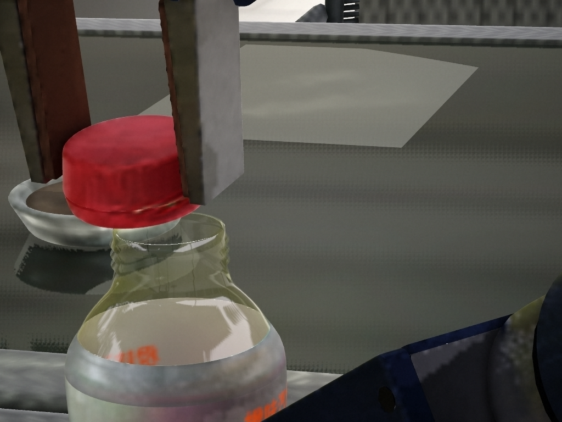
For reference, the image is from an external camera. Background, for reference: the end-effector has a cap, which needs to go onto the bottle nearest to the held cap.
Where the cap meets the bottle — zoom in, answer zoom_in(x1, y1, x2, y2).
zoom_in(0, 20, 280, 300)
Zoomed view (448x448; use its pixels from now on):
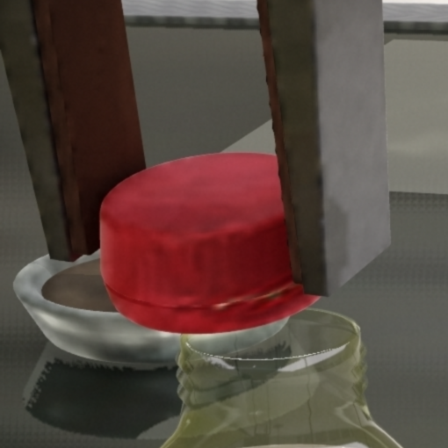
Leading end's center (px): (224, 290)
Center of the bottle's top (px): (270, 332)
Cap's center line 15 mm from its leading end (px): (213, 207)
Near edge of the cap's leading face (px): (226, 336)
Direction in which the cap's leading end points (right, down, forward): [0.09, 0.91, 0.41]
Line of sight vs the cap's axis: 67°
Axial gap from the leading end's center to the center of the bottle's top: 5 mm
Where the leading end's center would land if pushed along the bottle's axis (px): (225, 320)

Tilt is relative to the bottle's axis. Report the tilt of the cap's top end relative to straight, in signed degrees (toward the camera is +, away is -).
+7°

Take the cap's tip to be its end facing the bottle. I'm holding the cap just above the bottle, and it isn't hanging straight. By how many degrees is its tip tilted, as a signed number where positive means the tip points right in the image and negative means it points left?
4°

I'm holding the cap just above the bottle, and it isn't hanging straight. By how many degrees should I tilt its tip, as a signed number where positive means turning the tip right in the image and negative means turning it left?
-4°

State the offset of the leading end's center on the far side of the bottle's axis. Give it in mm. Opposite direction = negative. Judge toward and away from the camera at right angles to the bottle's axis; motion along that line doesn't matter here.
8

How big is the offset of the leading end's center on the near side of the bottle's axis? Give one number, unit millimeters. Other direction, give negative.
-8

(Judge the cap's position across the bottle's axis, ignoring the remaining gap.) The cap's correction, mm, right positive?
7 mm

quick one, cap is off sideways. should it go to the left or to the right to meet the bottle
to the right
